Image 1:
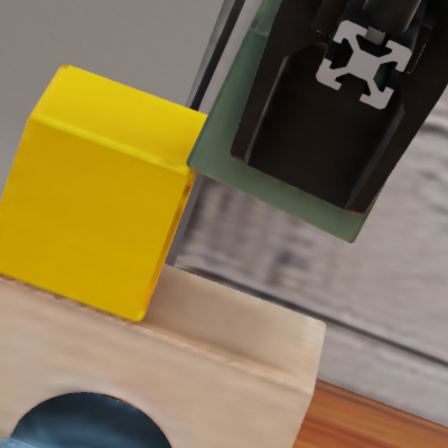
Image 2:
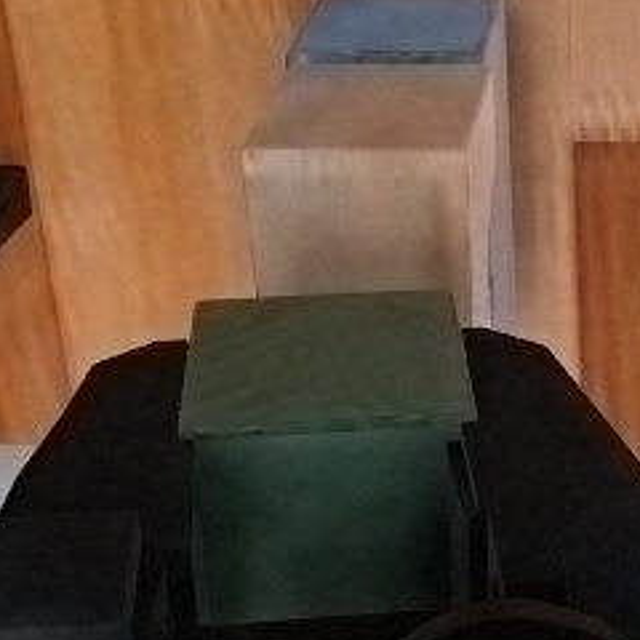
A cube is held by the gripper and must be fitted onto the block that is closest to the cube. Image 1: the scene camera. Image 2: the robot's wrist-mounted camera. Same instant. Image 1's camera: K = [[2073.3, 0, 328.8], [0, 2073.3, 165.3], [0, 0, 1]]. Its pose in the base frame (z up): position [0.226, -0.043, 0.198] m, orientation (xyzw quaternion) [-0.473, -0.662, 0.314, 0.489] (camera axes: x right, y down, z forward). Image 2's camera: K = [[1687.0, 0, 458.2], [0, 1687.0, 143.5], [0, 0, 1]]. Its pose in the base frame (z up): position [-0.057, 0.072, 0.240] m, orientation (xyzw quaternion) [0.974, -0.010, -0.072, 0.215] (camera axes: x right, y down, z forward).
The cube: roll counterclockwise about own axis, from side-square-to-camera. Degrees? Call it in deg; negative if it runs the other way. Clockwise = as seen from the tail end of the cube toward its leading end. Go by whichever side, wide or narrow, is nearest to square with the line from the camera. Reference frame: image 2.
0.5

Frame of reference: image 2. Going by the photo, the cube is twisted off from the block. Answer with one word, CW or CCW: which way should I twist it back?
CCW

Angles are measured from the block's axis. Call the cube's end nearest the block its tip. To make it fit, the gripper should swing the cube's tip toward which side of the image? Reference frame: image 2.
Right

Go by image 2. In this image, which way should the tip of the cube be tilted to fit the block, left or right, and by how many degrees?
Right, 10.6 degrees

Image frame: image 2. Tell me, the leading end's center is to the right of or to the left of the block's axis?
Right

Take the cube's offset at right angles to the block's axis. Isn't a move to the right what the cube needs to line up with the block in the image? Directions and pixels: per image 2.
No

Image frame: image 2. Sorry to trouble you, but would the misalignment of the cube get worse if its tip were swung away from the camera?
Yes

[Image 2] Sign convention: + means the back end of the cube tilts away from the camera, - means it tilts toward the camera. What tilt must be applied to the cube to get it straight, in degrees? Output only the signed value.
+8.6

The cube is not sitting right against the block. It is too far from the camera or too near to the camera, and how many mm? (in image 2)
Too far from the camera, by 1.0 mm.

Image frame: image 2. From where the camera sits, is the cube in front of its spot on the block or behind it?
behind
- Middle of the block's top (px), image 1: (236, 323)
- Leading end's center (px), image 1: (286, 163)
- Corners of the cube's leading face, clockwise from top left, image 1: (225, 85), (382, 160), (352, 246), (183, 166)
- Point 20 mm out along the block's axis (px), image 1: (276, 222)
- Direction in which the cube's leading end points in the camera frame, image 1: [-0.39, 0.76, 0.53]
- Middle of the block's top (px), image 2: (359, 260)
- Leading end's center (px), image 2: (329, 411)
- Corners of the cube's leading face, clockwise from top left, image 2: (194, 297), (453, 285), (456, 518), (211, 533)
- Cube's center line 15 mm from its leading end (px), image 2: (331, 483)
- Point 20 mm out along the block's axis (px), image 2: (327, 342)
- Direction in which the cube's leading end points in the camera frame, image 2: [-0.09, -0.35, 0.93]
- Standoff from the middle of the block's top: 31.4 mm
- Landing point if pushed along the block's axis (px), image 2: (379, 275)
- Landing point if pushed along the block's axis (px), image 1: (223, 325)

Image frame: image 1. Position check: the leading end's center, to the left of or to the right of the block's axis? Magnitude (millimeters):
2.0 mm left

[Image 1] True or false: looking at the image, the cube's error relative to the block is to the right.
False
